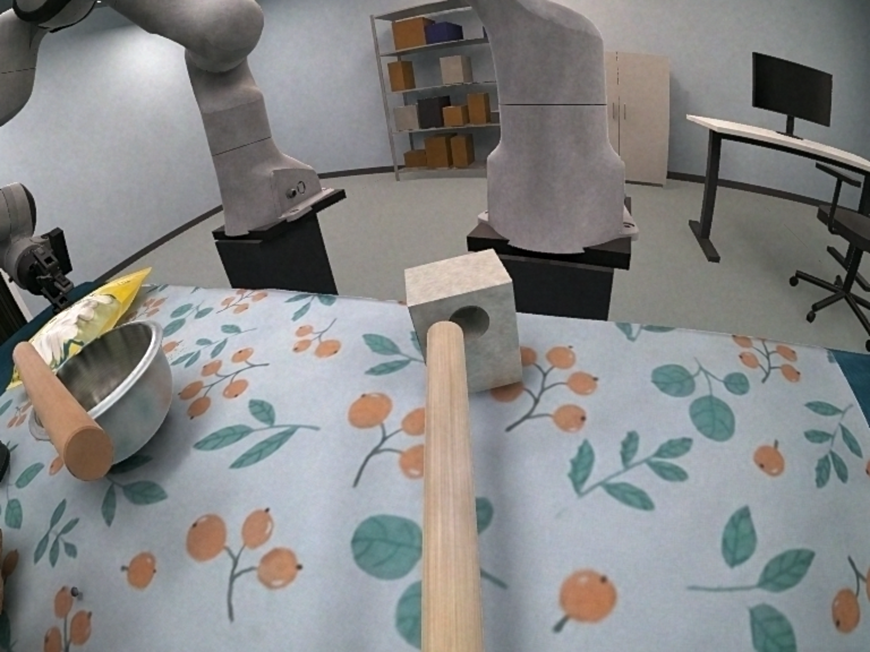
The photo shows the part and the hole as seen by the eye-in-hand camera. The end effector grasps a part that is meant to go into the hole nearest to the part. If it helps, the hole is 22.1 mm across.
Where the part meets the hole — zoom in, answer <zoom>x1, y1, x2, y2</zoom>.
<zoom>360, 270, 580, 490</zoom>
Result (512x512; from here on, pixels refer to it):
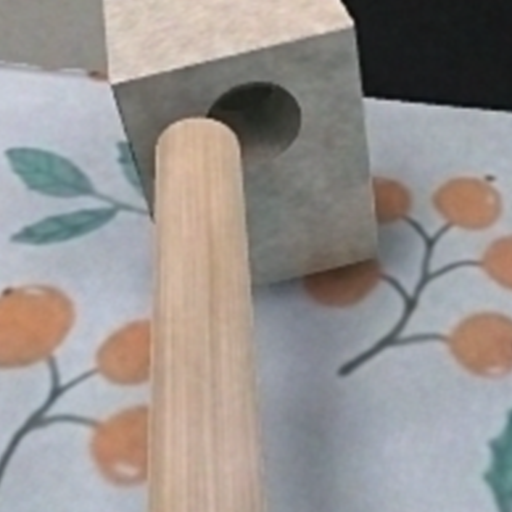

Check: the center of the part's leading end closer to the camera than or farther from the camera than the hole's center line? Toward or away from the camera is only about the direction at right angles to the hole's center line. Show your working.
Leading end at (197, 148), hole at (253, 124)
Gap along the axis ≈ 16.4 mm
Pushed straight in, it lands at (188, 105)
Its miss has a component of 34.9 px closer to the camera
Scale that way ≈ 3.76 px/mm
Offset = 34.9 / 3.76 = 9.3 mm
So: Closer

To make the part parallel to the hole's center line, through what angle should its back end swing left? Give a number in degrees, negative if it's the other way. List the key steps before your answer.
Leading end at (197, 148)
50 mm back along its center line: (203, 343)
If it were straight, that would be at (235, 326)
The difference has a component of 36.2 px left
At about 6.2 px/mm, that's 36.2 / 6.2 = 5.8 mm
Its back end leans asin(5.8 / 50) = 7° that way, so its leading end points right
So: -7

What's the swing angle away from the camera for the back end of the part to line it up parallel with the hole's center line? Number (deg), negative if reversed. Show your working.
If it were straight, the part would be seen about 36° from end-on
It's seen about 40° from end-on
Its back end leans 40 - 36 = 4° farther from the camera, so its leading end points closer to the camera
So: -4
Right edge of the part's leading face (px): (238, 140)
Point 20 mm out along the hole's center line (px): (270, 177)
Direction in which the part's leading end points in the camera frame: [0.00, -0.62, 0.79]
